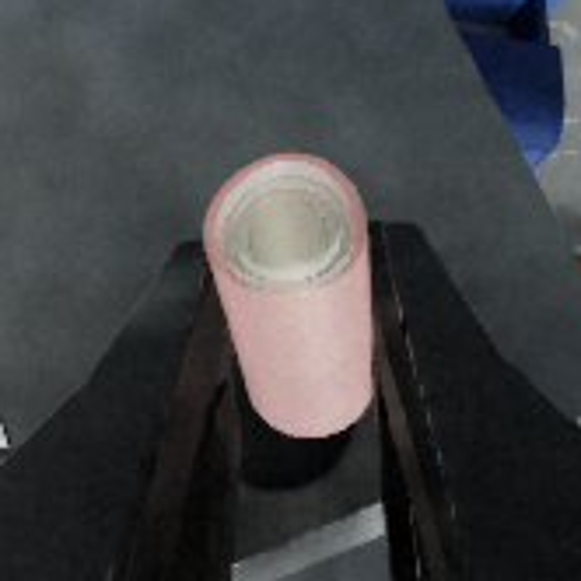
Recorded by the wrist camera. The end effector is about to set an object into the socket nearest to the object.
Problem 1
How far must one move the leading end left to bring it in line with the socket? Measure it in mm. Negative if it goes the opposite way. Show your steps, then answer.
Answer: Leading end at [310, 377], socket at [278, 414]
Gap along the axis ≈ 6.0 mm
Pushed straight in, it lands at [313, 388]
Its miss has a component of 35.5 px right
Scale that way ≈ 8.26 px/mm
Offset = 35.5 / 8.26 = 4.3 mm
Answer: +4.3
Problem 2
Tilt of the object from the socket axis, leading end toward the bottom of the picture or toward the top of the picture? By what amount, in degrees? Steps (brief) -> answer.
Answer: Leading end at [310, 377]
30 mm back along its center line: [289, 249]
If it were straight, that would be at [294, 299]
The difference has a component of 52.1 px toward the top of the picture
At about 10.28 px/mm, that's 52.1 / 10.28 = 5.1 mm
Its tail end leans asin(5.1 / 30) = 10° that way, so its leading end points toward the bottom of the picture
Answer: down, 10°
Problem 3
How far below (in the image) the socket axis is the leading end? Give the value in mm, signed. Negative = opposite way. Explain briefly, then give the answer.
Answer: Leading end at [310, 377], socket at [278, 414]
Gap along the axis ≈ 6.0 mm
Pushed straight in, it lands at [313, 388]
Its miss has a component of 24.8 px toward the top of the picture
Scale that way ≈ 8.14 px/mm
Offset = 24.8 / 8.14 = 3.0 mm
Answer: -3.0
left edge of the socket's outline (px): [202, 415]
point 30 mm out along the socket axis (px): [253, 350]
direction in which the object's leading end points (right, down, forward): [0.09, 0.48, 0.87]
